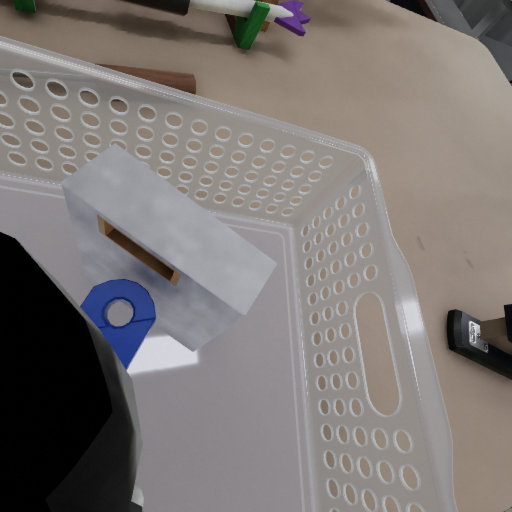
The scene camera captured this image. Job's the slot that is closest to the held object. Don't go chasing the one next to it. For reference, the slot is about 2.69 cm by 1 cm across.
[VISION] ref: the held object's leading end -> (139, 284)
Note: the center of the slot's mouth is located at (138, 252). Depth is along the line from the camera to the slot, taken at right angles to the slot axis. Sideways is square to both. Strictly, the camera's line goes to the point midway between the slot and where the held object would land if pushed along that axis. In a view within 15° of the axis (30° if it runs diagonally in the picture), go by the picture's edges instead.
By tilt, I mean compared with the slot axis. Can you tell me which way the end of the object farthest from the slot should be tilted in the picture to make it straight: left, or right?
Left

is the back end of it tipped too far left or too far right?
right

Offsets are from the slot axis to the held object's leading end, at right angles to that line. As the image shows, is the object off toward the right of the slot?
Yes

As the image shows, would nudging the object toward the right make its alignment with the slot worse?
Yes

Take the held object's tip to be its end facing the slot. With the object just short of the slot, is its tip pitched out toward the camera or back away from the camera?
Out toward the camera

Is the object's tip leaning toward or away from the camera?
It's leaning toward the camera.

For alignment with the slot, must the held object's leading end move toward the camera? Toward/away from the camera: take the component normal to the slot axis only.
yes

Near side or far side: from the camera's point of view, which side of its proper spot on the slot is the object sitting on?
Far side
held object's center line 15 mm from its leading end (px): (114, 320)
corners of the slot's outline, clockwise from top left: (104, 220), (174, 271), (170, 281), (105, 235)
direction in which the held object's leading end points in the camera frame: [0.46, -0.82, 0.34]
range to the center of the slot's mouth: 11.1 cm
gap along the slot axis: 3.4 mm
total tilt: 13 deg
